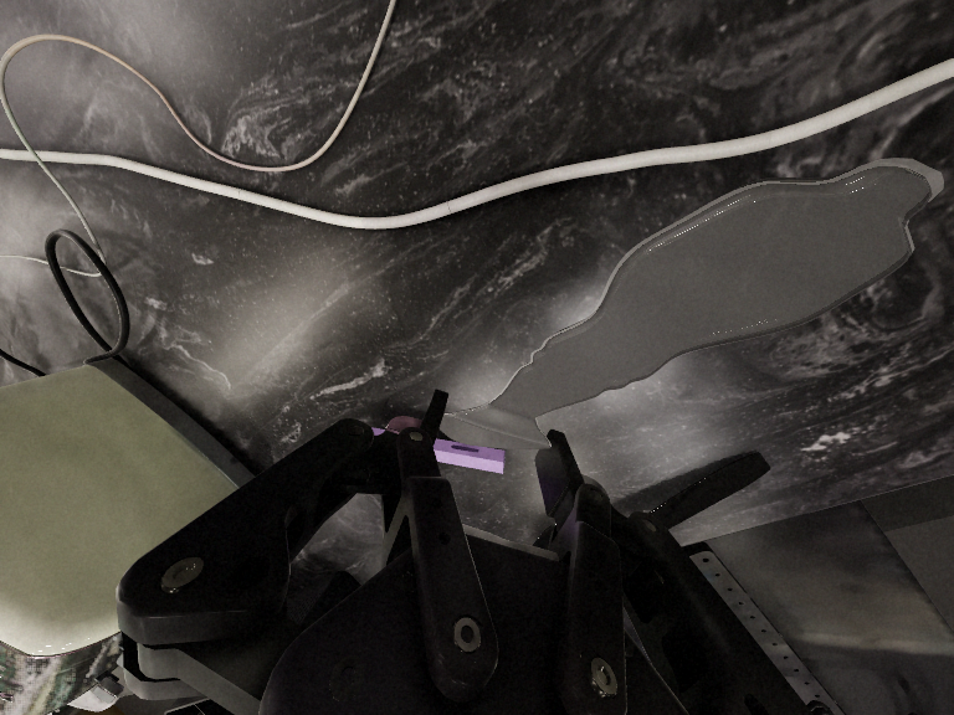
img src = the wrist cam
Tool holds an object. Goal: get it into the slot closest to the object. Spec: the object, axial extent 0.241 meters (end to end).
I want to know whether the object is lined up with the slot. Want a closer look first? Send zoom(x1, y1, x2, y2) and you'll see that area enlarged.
zoom(410, 360, 540, 490)
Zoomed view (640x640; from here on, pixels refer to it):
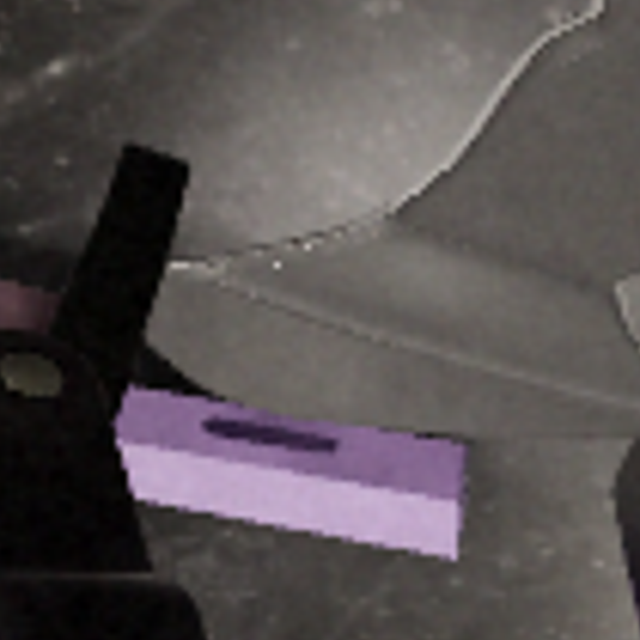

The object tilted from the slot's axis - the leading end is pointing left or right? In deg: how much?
left, 11 degrees

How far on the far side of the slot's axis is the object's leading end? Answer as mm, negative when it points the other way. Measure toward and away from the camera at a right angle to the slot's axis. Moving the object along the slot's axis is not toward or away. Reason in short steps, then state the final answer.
Leading end at (251, 405), slot at (270, 436)
Gap along the axis ≈ 3.2 mm
Pushed straight in, it lands at (253, 412)
Its miss has a component of 27.6 px farther from the camera
Scale that way ≈ 5.61 px/mm
Offset = 27.6 / 5.61 = 4.9 mm
=> 4.9

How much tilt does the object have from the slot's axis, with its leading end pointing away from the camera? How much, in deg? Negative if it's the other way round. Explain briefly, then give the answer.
Leading end at (251, 405)
50 mm back along its center line: (312, 363)
If it were straight, that would be at (217, 270)
The difference has a component of 103.3 px closer to the camera
At about 6.5 px/mm, that's 103.3 / 6.5 = 15.9 mm
Its back end leans asin(15.9 / 50) = 19° that way, so its leading end points farther from the camera
=> 19

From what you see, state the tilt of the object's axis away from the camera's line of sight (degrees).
12 degrees

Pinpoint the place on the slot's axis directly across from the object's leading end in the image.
(268, 429)
